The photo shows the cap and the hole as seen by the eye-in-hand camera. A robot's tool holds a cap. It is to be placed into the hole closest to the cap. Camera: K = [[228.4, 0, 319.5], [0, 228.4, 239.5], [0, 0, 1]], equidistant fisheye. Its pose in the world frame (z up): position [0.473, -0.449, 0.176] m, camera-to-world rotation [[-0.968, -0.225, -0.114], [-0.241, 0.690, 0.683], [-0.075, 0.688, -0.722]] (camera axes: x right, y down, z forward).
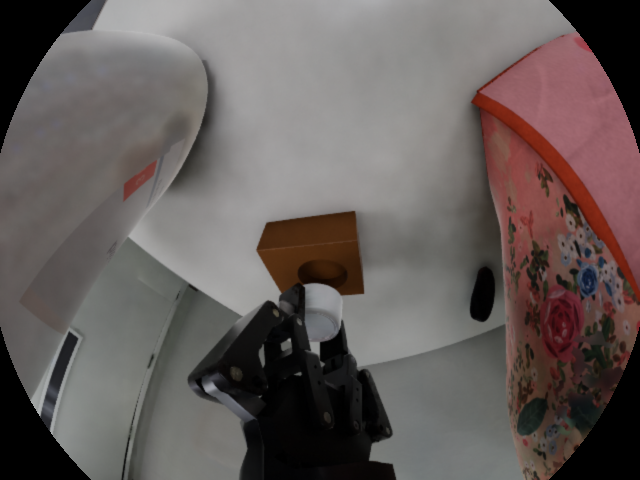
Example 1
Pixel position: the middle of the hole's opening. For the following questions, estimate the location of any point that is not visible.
(322, 276)
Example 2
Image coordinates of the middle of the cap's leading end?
(316, 302)
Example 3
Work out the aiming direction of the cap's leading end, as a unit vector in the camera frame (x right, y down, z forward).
[0.07, -0.53, 0.84]
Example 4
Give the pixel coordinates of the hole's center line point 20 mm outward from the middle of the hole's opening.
(321, 294)
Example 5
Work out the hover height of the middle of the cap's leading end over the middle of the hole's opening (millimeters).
27.9
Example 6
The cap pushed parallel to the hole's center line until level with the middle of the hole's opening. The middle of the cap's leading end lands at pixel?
(318, 275)
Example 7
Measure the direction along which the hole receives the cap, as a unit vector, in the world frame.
[0.00, 0.00, -1.00]
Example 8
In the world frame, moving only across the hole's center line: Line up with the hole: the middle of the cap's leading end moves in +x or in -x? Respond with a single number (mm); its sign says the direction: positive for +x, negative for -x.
-3.6
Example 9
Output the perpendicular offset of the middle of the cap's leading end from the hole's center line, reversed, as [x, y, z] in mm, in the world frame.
[-3.6, -0.7, 0.0]
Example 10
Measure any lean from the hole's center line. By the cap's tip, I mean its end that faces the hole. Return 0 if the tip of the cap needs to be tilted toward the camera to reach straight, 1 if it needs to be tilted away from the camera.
0
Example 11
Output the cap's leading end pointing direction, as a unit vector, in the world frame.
[-0.05, 0.19, -0.98]
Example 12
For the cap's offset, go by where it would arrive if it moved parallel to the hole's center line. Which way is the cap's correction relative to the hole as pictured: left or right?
Right
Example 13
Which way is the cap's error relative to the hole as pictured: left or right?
Left
